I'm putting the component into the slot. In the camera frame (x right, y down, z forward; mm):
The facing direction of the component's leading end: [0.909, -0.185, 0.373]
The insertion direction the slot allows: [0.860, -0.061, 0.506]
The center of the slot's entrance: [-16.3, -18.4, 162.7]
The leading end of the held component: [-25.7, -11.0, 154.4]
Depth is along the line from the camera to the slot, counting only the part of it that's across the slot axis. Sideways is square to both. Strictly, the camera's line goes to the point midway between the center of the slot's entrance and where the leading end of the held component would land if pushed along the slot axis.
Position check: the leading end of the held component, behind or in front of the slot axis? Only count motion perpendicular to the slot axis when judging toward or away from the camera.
In front
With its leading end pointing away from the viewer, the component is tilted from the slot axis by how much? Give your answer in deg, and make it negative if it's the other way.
-8
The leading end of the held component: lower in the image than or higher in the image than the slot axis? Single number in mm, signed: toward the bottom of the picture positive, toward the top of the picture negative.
6.5
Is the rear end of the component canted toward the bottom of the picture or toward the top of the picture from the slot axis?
Down
